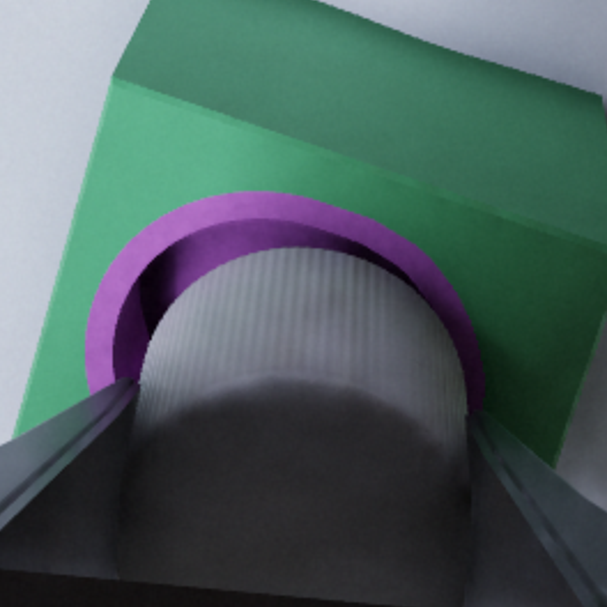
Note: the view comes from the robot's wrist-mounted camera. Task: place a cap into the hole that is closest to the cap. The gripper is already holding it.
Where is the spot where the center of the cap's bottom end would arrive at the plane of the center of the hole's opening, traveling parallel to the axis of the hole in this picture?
(311, 384)
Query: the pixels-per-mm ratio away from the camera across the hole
7.8
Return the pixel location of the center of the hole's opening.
(280, 378)
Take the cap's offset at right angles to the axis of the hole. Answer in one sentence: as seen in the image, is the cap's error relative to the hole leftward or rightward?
Its error is rightward.
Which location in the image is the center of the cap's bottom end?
(309, 397)
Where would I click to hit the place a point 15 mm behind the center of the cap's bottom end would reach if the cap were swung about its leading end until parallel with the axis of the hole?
(290, 521)
